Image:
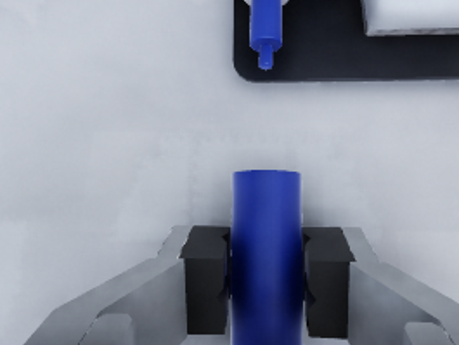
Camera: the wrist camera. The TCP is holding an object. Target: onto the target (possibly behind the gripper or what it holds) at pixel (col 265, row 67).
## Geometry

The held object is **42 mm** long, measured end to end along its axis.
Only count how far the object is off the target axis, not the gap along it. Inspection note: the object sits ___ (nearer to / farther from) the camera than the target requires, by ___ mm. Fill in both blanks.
Nearer to, 8.6 mm

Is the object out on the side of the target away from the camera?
No

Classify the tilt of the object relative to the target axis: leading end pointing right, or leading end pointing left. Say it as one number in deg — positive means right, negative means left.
0

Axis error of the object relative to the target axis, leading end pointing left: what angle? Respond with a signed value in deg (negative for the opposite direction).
0
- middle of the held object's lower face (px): x=266, y=174
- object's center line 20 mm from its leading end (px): x=266, y=254
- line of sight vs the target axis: 66 deg
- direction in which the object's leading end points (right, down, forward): [0.01, -0.95, 0.31]
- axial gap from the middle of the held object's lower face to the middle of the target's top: 35.5 mm
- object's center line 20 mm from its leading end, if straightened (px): x=267, y=254
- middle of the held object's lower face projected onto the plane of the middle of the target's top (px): x=265, y=56
